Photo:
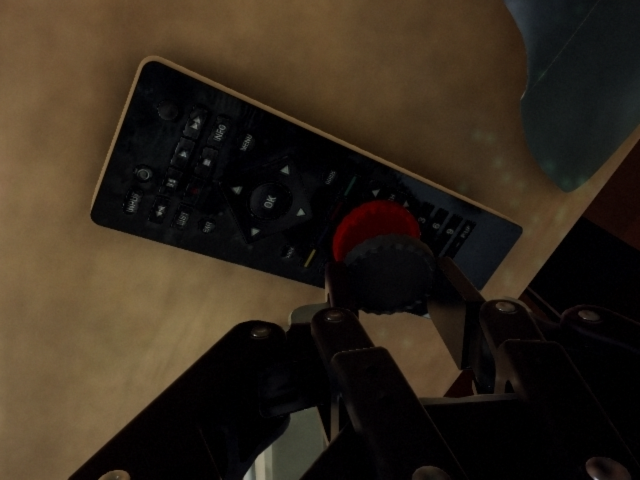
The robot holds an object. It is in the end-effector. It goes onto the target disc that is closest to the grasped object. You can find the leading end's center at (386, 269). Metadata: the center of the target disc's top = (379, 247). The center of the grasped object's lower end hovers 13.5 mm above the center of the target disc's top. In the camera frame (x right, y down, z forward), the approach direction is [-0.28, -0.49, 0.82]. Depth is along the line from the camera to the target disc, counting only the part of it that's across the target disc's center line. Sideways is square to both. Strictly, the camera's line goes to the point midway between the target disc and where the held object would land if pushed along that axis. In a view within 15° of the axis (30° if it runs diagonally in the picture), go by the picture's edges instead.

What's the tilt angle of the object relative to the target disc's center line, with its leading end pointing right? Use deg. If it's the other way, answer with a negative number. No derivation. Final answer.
16
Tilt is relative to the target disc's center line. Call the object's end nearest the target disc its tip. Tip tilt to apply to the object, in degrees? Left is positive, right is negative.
+16°
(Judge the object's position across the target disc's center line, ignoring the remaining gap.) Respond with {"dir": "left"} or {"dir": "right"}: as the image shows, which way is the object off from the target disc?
{"dir": "left"}
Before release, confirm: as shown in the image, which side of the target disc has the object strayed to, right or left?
Left
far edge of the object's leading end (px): (407, 297)
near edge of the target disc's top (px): (357, 217)
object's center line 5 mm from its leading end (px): (389, 279)
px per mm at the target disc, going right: 2.7
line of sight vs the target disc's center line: 39°
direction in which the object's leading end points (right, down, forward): [-0.06, -0.63, 0.77]
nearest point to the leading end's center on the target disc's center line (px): (394, 266)
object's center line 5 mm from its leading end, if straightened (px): (392, 277)
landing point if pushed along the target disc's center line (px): (372, 249)
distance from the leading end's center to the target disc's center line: 3 mm
